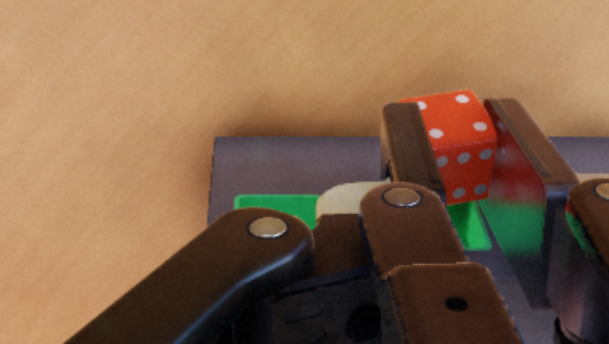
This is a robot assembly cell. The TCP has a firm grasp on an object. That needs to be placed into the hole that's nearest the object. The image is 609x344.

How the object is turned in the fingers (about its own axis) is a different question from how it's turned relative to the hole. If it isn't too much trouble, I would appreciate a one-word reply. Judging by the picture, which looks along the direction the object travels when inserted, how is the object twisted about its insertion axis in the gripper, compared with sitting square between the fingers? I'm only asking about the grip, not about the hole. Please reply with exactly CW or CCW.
CCW
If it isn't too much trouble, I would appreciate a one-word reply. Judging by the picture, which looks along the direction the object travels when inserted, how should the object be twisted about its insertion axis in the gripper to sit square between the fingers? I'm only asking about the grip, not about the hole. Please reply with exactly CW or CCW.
CW
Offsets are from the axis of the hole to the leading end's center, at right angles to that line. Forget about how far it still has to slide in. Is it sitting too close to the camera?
No
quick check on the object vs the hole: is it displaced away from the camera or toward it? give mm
away from the camera, 3 mm
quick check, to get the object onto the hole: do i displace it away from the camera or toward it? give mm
toward the camera, 3 mm
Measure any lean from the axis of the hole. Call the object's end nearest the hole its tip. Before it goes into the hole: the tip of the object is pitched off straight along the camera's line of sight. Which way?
Away from the lens
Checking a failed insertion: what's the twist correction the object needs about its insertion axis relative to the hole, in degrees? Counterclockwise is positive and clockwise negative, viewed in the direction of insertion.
-12°
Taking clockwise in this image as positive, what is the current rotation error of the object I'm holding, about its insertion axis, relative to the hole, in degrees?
-12°
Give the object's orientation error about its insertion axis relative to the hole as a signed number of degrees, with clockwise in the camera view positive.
-12°
